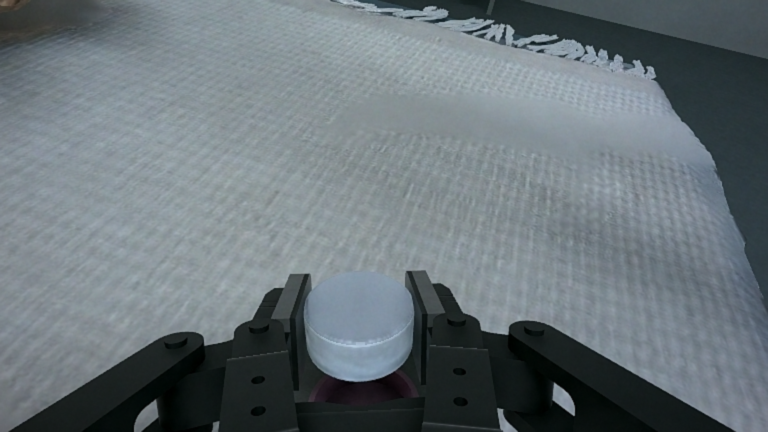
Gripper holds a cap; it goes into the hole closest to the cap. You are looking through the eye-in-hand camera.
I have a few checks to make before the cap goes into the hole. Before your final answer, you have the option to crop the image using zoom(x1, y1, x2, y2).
zoom(240, 242, 430, 432)
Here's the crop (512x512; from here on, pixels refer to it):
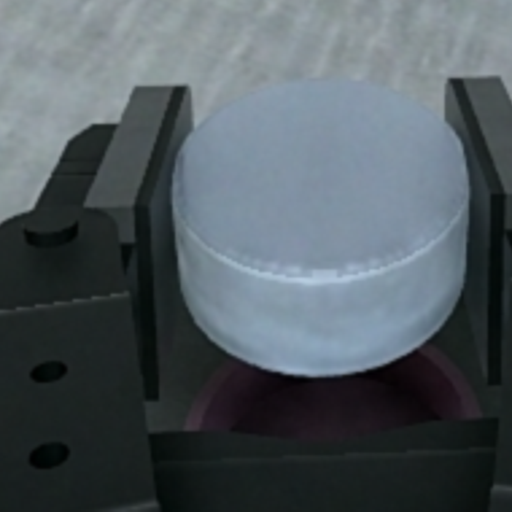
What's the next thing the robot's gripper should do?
Move the cap 0.3 cm toward the camera. Then guide it straight in.
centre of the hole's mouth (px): (333, 434)
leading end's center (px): (323, 266)
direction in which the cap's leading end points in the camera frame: [-0.01, 0.87, 0.50]
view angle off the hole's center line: 38 degrees
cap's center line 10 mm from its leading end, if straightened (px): (319, 204)
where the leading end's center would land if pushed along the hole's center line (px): (332, 418)
